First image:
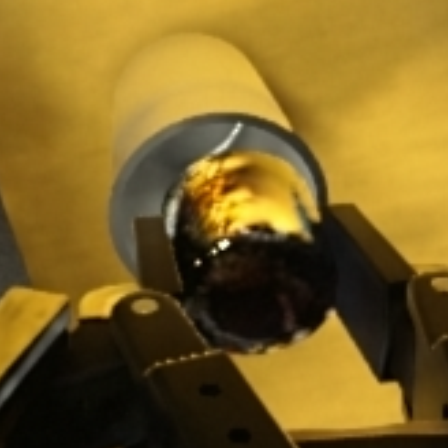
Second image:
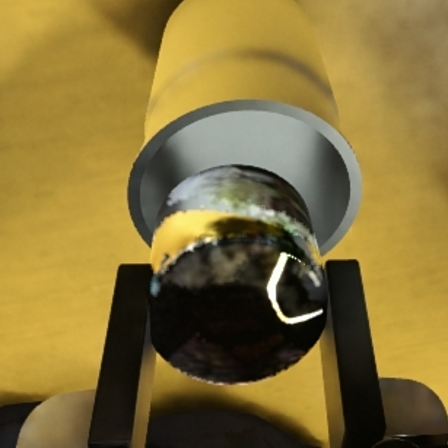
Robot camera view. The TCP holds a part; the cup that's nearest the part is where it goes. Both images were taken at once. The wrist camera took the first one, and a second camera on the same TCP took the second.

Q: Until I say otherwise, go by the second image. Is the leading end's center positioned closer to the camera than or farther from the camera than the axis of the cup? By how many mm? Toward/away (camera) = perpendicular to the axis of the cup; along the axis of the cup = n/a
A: Farther, 4.4 mm
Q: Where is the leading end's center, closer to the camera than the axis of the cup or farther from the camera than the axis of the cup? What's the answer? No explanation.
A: Farther
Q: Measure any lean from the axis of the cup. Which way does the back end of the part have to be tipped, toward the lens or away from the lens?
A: Away from the lens
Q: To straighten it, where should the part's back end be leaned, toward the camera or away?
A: It should be leaned away from the camera.
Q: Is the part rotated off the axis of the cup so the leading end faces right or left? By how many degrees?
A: Left, 2°
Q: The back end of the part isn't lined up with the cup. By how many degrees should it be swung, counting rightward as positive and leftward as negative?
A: -2°
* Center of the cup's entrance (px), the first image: [217, 213]
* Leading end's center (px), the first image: [235, 211]
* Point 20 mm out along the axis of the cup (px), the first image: [229, 254]
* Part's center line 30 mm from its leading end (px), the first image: [254, 298]
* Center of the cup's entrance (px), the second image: [246, 196]
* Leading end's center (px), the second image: [233, 232]
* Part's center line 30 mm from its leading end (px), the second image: [239, 318]
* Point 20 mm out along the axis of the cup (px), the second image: [249, 255]
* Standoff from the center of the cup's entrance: 7.7 mm
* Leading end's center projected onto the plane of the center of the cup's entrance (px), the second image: [233, 210]
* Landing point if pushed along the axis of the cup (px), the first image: [230, 197]
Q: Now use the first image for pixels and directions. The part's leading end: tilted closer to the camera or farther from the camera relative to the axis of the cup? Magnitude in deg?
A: Closer, 8°
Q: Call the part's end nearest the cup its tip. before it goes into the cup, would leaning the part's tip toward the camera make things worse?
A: yes
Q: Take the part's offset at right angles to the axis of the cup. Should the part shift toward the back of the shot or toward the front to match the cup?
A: Toward the back
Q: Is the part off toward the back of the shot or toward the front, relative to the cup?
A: Toward the front
